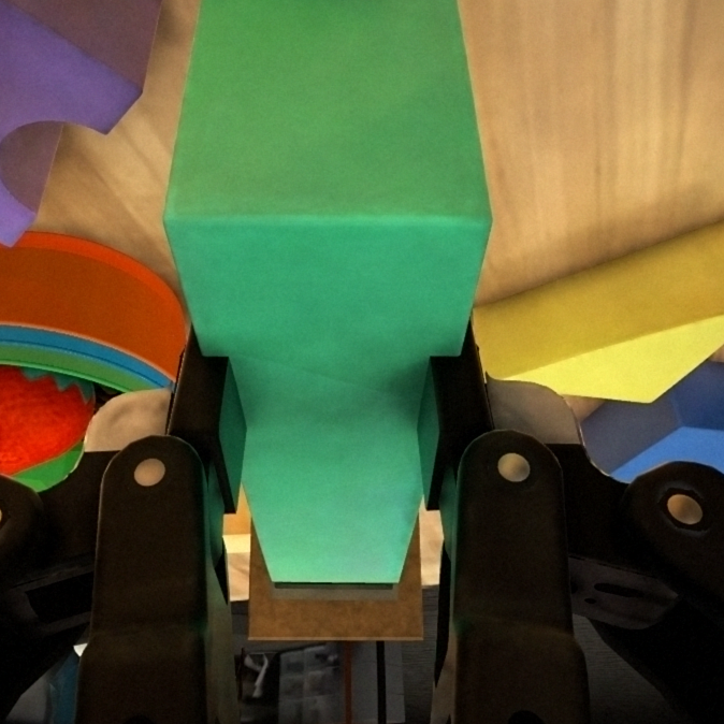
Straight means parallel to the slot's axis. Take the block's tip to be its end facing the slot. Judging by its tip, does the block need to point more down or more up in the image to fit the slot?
up

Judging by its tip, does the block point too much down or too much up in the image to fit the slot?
down
